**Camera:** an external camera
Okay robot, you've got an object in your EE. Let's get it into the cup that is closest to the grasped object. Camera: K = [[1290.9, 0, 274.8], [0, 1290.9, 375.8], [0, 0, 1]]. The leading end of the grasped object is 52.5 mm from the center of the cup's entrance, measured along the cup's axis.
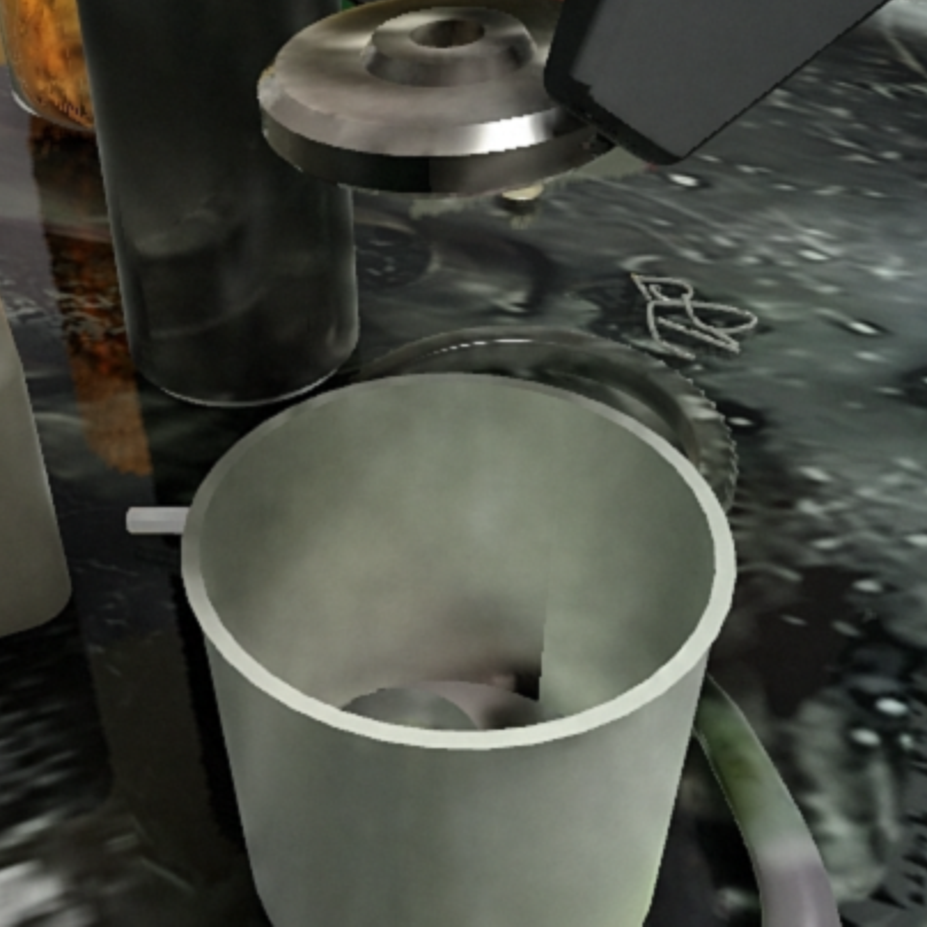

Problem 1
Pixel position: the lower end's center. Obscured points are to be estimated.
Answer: (449, 115)
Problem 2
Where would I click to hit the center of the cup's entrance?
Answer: (450, 528)
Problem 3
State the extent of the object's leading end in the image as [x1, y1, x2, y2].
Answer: [264, 43, 643, 205]
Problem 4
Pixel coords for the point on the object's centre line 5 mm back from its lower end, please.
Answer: (447, 57)
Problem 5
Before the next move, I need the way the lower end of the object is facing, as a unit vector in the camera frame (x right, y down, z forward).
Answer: [0.10, 0.81, 0.58]
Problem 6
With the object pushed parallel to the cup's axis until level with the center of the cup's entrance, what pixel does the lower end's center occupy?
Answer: (447, 577)
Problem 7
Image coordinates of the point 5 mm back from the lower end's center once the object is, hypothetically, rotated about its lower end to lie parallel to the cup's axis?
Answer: (449, 57)
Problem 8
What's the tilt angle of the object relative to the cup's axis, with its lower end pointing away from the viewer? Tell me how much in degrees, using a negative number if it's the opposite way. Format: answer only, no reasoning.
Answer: +1
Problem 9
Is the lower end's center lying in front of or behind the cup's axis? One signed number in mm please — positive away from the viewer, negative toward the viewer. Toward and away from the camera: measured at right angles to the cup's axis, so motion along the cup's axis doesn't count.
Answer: -7.6
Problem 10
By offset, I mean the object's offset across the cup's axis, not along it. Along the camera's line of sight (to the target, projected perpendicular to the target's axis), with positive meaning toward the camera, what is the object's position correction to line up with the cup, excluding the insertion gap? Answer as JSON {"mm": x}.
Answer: {"mm": -7.6}
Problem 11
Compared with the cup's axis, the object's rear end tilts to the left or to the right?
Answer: left
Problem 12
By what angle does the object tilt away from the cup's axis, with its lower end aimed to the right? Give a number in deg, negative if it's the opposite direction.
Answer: +2
